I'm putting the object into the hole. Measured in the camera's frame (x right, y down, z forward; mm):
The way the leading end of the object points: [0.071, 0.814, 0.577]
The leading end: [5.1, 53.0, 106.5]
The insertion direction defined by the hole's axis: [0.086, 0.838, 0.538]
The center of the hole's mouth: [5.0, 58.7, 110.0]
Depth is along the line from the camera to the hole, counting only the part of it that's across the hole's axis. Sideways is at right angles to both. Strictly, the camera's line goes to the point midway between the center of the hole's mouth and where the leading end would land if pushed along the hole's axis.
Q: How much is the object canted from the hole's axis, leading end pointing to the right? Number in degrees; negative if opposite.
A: -1
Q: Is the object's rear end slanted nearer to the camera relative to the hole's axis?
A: yes
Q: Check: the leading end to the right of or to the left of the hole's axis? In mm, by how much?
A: right, 0.6 mm
